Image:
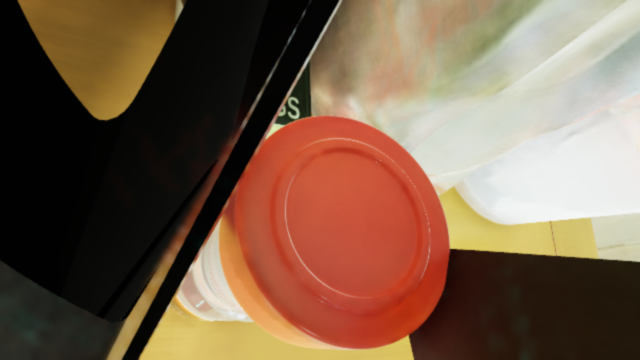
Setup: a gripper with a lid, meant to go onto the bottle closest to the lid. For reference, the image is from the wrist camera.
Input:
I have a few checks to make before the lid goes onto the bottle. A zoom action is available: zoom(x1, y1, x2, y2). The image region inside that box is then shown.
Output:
zoom(110, 10, 460, 360)
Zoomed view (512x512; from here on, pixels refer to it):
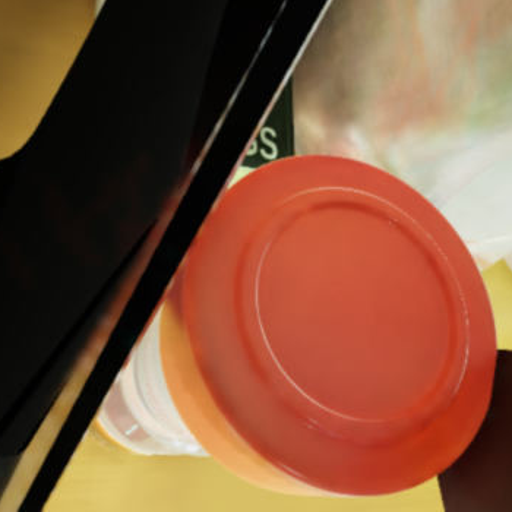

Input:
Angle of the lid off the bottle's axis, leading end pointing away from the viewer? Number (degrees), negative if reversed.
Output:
1

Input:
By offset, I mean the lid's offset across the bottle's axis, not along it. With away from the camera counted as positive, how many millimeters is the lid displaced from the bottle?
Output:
-9.6 mm

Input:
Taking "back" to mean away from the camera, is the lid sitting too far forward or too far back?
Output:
too far forward

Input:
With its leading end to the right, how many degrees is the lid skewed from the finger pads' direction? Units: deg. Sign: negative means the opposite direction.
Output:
-1

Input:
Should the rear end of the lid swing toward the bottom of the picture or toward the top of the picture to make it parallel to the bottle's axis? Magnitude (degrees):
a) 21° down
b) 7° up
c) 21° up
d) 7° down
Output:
d

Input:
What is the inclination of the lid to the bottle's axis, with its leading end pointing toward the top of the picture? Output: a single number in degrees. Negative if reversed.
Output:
-7

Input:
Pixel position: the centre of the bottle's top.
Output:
[240, 354]

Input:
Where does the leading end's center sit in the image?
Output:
[302, 340]

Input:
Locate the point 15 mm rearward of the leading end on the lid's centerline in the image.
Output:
[342, 317]

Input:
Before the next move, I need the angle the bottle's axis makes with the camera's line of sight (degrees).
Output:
23

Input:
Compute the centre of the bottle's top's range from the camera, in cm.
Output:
15.8 cm

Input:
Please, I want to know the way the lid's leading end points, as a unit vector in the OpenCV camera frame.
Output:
[-0.42, 0.37, 0.83]

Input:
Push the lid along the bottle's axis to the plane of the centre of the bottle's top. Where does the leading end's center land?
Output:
[207, 367]
